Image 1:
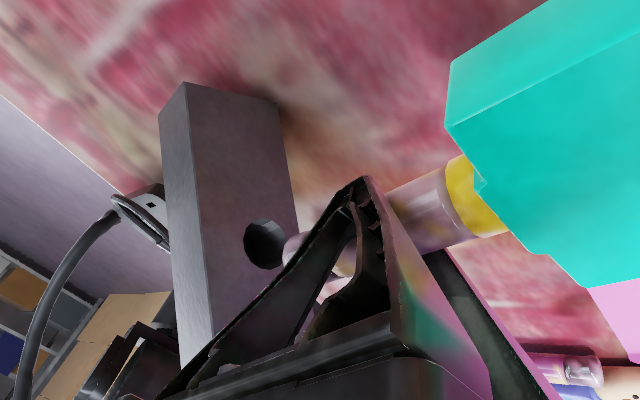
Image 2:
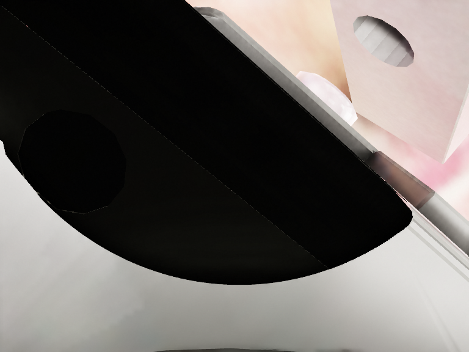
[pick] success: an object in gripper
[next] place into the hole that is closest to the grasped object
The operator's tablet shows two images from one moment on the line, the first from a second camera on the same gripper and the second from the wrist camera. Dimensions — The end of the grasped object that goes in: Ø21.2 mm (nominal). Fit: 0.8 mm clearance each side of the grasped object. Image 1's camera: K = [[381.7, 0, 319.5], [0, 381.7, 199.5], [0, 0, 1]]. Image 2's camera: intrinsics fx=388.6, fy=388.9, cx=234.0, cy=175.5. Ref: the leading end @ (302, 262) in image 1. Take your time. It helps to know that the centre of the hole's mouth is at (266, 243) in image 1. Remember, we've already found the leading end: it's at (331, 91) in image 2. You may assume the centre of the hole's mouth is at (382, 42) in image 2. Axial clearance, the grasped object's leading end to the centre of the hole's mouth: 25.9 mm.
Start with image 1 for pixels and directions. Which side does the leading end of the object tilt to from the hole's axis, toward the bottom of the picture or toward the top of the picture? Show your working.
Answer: Leading end at (302, 262)
50 mm back along its center line: (412, 219)
If it were straight, that would be at (412, 230)
The difference has a component of 9.4 px toward the top of the picture
At about 3.58 px/mm, that's 9.4 / 3.58 = 2.6 mm
Its back end leans asin(2.6 / 50) = 3° that way, so its leading end points toward the bottom of the picture
Final answer: down
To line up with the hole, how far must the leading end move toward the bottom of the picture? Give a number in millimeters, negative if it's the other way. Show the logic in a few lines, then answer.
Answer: Leading end at (302, 262), hole at (266, 243)
Gap along the axis ≈ 25.9 mm
Pushed straight in, it lands at (264, 273)
Its miss has a component of 28.1 px toward the bottom of the picture
Scale that way ≈ 2.36 px/mm
Offset = 28.1 / 2.36 = 11.9 mm
Final answer: -11.9
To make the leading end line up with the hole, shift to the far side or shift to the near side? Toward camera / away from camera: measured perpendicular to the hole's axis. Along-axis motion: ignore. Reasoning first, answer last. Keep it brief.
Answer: Image 1: leading end at (302, 262), hole at (266, 243)
Image 2: leading end at (331, 91), hole at (382, 42)
Let g be the gap along the axis, d the offset away from image 1's camera, and s the offset downward in image 1
s ≈ 11.9 mm
In image 1 it looks 9.8 mm out along the axis: 0.58 g + 0.81 d - 0.05 s = 9.8
In image 2 it looks 17.7 mm out along the axis: 0.9 g + 0.25 d - 0.36 s = 17.7
Solving: g = 26.0 mm, d = -5.8 mm
Final answer: far side
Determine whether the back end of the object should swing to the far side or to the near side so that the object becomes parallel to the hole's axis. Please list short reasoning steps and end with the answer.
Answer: Leading end at (302, 262)
50 mm back along its center line: (412, 219)
If it were straight, that would be at (412, 230)
The difference has a component of 4.8 px to the far side
At about 2.0 px/mm, that's 4.8 / 2.0 = 2.4 mm
Its back end leans asin(2.4 / 50) = 3° that way, so its leading end points to the near side
Final answer: near side
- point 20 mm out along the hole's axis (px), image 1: (293, 232)
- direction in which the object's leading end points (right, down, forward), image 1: [-0.66, 0.35, 0.66]
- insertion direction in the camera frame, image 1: [-0.64, 0.30, 0.71]
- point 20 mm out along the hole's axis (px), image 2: (341, 91)
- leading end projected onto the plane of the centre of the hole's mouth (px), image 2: (390, 20)
